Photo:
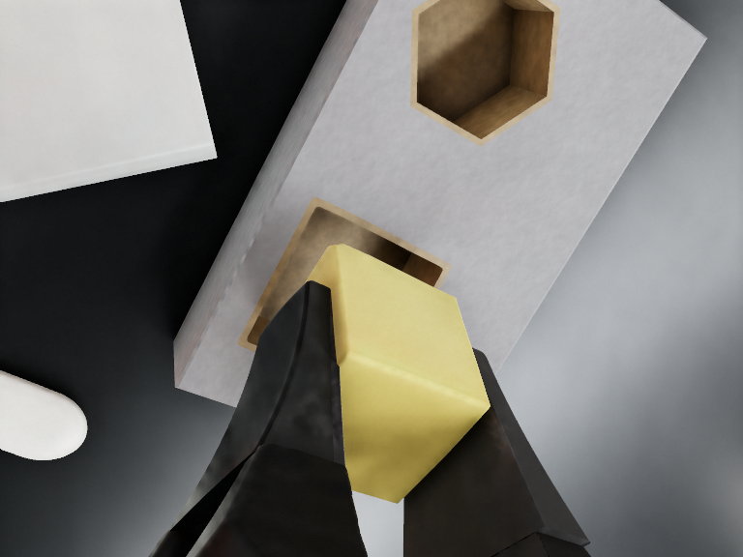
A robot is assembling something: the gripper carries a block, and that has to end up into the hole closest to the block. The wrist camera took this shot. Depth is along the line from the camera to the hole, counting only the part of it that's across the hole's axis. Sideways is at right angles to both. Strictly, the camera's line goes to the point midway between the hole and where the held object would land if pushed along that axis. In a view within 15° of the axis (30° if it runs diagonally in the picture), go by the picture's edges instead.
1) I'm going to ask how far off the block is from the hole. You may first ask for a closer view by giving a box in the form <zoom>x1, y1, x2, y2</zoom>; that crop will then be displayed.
<zoom>180, 150, 570, 540</zoom>
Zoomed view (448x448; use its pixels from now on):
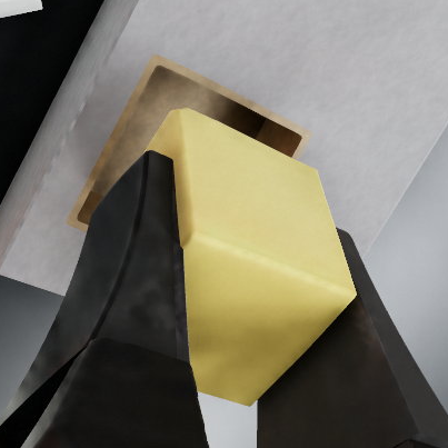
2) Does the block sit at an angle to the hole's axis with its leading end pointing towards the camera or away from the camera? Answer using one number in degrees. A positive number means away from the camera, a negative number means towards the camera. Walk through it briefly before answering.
Leading end at [204, 196]
30 mm back along its center line: [222, 305]
If it were straight, that would be at [246, 269]
The difference has a component of 23.1 px away from the camera
At about 4.72 px/mm, that's 23.1 / 4.72 = 4.9 mm
Its back end leans asin(4.9 / 30) = 9° that way, so its leading end points towards the camera
Answer: -9
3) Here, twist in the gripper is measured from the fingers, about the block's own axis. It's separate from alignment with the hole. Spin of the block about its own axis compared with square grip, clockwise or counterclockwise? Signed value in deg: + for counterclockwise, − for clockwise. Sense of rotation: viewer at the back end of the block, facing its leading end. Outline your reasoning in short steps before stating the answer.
Across its leading end, its midline runs from [130, 166] to [273, 224]
Square in the fingers, that would run from [131, 165] to [272, 225]
So it's rolled about 1° counterclockwise
Answer: +1
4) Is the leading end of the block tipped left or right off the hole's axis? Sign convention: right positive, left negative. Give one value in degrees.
+13
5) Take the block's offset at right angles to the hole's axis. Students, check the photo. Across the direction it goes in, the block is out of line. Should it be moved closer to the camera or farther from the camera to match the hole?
Farther
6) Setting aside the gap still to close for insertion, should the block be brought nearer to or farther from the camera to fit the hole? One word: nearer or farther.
farther
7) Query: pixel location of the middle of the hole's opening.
[191, 178]
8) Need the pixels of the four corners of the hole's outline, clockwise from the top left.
[157, 63], [306, 134], [221, 278], [72, 223]
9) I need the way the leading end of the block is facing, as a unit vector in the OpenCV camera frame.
[-0.12, -0.59, 0.80]
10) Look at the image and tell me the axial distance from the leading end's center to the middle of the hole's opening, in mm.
11.9 mm
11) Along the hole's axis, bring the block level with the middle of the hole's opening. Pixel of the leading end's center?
[191, 173]
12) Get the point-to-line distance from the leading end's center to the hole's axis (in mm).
1.0 mm
